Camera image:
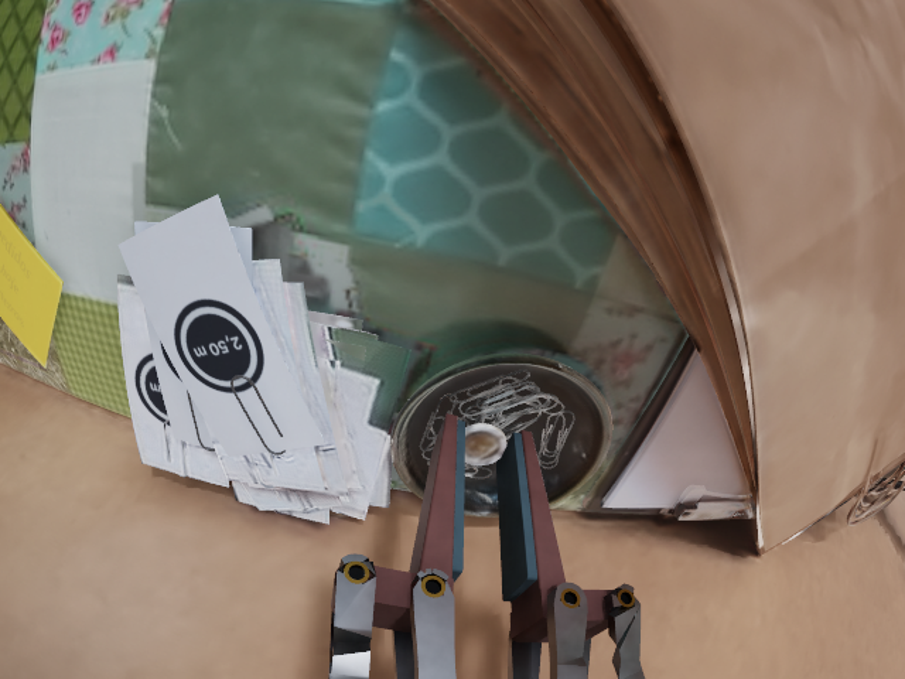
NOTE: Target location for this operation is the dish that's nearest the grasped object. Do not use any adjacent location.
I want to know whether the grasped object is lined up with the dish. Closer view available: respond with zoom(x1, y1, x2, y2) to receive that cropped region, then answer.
zoom(230, 229, 680, 679)
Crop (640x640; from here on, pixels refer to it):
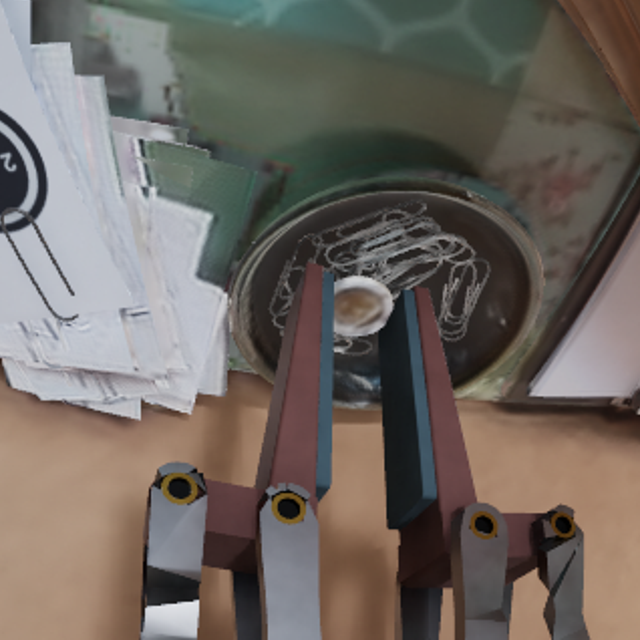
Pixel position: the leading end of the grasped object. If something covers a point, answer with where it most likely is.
(355, 305)
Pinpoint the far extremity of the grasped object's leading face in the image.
(359, 331)
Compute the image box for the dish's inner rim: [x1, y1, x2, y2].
[237, 192, 536, 406]
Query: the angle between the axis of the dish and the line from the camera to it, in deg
47.0°
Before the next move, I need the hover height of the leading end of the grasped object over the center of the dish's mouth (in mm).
2.5 mm
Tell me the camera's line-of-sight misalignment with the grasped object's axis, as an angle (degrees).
41.2°
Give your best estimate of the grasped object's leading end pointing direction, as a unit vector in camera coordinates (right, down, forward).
[0.01, -0.45, 0.89]
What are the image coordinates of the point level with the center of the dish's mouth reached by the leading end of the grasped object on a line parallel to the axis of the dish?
(355, 298)
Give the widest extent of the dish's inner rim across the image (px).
301 px
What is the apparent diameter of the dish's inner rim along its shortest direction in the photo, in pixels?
210 px
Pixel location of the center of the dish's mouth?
(390, 319)
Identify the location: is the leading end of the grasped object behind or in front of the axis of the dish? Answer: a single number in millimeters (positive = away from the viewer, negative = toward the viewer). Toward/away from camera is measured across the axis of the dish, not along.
-10.0
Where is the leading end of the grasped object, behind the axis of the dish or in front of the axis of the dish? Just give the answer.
In front
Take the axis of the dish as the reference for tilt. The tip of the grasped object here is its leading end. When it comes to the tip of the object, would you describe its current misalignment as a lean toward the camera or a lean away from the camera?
Away
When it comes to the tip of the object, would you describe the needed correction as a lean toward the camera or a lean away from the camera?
Toward
